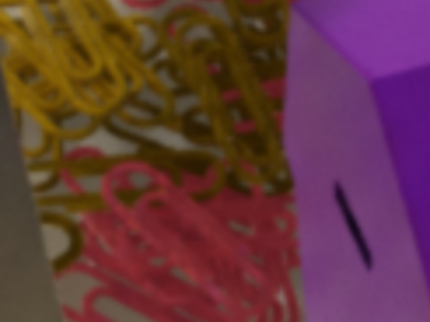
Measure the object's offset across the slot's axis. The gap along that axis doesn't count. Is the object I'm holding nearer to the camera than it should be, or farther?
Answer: It's farther than it should be.

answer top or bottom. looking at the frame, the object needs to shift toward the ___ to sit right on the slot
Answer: bottom

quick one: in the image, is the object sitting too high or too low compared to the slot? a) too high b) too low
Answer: a

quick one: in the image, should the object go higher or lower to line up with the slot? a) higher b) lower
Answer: b
